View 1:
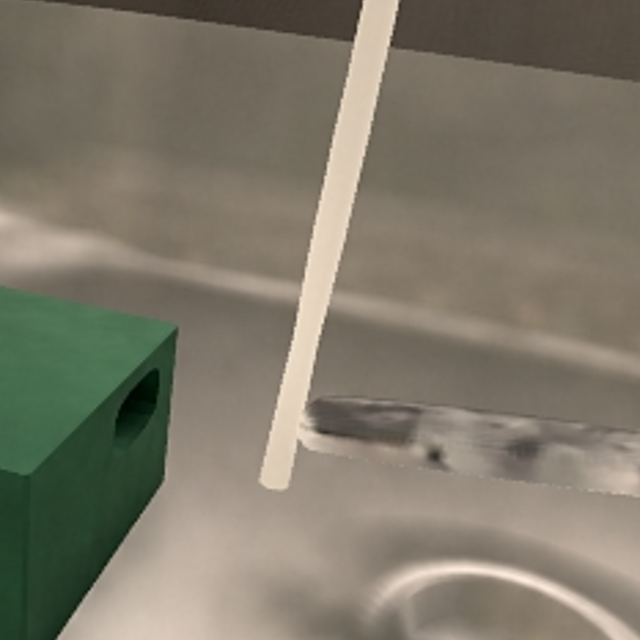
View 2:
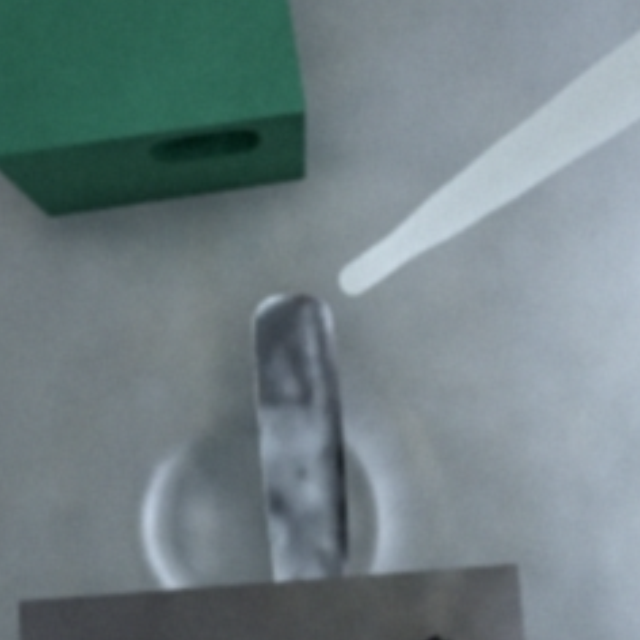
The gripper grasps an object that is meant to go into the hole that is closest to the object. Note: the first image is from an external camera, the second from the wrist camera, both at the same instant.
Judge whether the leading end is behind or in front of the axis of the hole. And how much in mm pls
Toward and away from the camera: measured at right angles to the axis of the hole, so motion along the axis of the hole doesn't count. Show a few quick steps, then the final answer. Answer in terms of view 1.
View 1: leading end at (304, 419), hole at (137, 410)
View 2: leading end at (291, 298), hole at (205, 146)
Let g be the gap along the axis, d the offset away from view 1's camera, and s the offset downward in view 1
s ≈ -5.5 mm
In view 1 it looks 31.0 mm out along the axis: 0.95 g + 0.31 d + 0.01 s = 31.0
In view 2 it looks 11.2 mm across the axis (right is positive): 0.89 d - 0.46 s = 11.2
Solving: g = 29.5 mm, d = 9.7 mm
So: 9.7 mm behind
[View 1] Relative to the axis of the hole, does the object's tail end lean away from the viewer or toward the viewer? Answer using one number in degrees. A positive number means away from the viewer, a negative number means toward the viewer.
-10
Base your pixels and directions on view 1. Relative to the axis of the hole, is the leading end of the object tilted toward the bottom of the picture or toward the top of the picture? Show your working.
Leading end at (304, 419)
50 mm back along its center line: (583, 455)
If it were straight, that would be at (573, 481)
The difference has a component of 26.4 px toward the top of the picture
At about 5.77 px/mm, that's 26.4 / 5.77 = 4.6 mm
Its tail end leans asin(4.6 / 50) = 5° that way, so its leading end points toward the bottom of the picture
So: down
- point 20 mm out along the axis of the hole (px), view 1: (241, 435)
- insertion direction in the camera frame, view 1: [-0.97, -0.19, 0.18]
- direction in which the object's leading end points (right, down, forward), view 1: [-0.95, -0.07, 0.32]
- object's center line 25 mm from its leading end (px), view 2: (300, 424)
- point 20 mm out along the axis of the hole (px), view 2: (226, 256)
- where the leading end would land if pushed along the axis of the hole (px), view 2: (263, 138)
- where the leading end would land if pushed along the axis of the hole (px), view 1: (160, 385)
